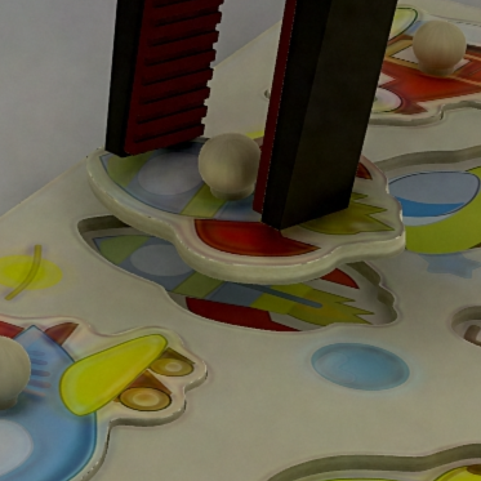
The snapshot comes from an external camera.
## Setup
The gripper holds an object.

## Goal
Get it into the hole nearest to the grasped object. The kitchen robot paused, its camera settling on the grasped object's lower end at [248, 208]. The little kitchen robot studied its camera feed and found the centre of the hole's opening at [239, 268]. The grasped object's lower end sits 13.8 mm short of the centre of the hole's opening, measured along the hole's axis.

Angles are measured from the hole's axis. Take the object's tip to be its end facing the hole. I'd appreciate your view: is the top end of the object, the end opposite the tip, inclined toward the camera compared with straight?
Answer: Yes

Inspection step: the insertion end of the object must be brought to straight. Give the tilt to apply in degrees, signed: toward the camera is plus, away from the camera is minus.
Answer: 11.5°
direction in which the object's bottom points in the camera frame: [0.06, 0.79, 0.60]
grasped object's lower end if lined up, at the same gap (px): [246, 207]
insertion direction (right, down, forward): [-0.10, 0.89, 0.44]

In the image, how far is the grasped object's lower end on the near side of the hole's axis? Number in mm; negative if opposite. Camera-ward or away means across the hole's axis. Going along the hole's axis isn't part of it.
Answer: 0.4

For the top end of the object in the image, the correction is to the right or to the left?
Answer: right

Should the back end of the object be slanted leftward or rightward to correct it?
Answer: It should be slanted rightward.
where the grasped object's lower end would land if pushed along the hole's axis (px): [241, 269]
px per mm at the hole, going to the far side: 2.1
